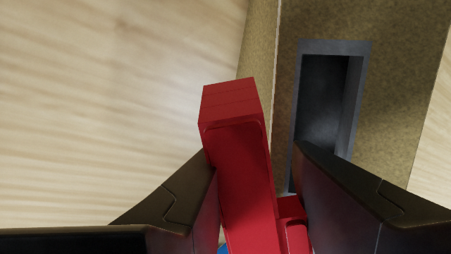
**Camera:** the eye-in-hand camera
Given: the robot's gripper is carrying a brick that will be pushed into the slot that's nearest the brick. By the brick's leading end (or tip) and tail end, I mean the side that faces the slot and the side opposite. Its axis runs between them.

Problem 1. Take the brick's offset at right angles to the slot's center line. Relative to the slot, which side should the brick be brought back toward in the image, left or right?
Right
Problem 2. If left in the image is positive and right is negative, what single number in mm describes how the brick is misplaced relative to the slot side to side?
+26.9 mm
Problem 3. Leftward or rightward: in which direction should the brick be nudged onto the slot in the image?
Rightward
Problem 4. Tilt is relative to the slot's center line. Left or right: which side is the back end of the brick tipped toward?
Right
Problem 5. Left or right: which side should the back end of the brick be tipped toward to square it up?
Left
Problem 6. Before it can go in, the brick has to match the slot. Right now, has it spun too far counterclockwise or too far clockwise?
counterclockwise
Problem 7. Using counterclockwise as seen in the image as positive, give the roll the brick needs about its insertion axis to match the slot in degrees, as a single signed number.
-11
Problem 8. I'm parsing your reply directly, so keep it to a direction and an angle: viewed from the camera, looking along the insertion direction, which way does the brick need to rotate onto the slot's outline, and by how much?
clockwise 11°
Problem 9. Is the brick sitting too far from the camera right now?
Yes
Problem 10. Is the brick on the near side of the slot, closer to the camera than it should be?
No
